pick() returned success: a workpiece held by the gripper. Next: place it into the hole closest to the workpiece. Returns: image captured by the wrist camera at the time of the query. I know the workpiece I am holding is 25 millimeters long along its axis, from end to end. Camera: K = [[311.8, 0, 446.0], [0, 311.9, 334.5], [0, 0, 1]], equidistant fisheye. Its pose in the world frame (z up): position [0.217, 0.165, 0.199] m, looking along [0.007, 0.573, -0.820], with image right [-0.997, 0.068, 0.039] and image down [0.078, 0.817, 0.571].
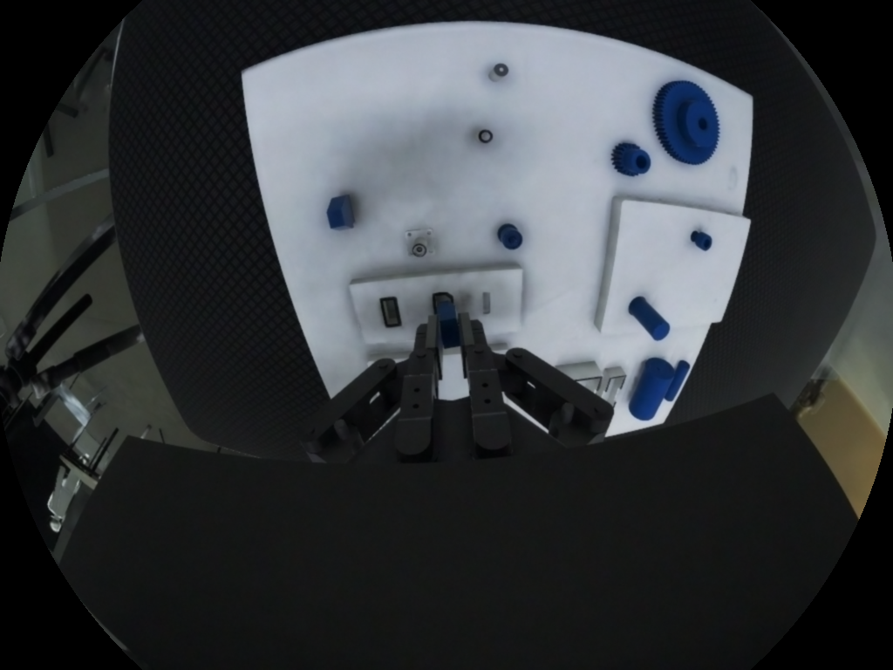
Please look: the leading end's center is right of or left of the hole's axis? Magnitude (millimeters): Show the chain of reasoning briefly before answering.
Leading end at (448, 312), hole at (443, 307)
Gap along the axis ≈ 6.1 mm
Pushed straight in, it lands at (448, 307)
Its miss has a component of 4.4 px right
Scale that way ≈ 1.47 px/mm
Offset = 4.4 / 1.47 = 3.0 mm
=> 3.0 mm right

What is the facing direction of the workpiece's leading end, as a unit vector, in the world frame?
[-0.01, -0.01, -1.00]

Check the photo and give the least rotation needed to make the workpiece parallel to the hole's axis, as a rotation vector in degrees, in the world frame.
[1, -1, 0]

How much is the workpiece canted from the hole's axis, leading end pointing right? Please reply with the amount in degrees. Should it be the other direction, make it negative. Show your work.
Leading end at (448, 312)
20 mm back along its center line: (449, 329)
If it were straight, that would be at (450, 328)
The difference has a component of 0.4 px left
At about 1.64 px/mm, that's 0.4 / 1.64 = 0.2 mm
Its back end leans asin(0.2 / 20) = 1° that way, so its leading end points right
=> 1

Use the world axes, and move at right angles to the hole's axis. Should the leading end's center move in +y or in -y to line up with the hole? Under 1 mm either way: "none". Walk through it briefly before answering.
Move right ≈ -3.0 mm, along [-1.00, 0.00, 0.00]
Move away from the camera ≈ -0.4 mm, along [0.00, 1.00, 0.00]
y: -3.0 × 0.0 + -0.4 × 1.0 = -0.4 mm
=> none

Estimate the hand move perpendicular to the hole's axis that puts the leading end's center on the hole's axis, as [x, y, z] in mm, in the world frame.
[3.0, -0.4, 0.0]
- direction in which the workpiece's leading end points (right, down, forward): [-0.03, -0.58, 0.81]
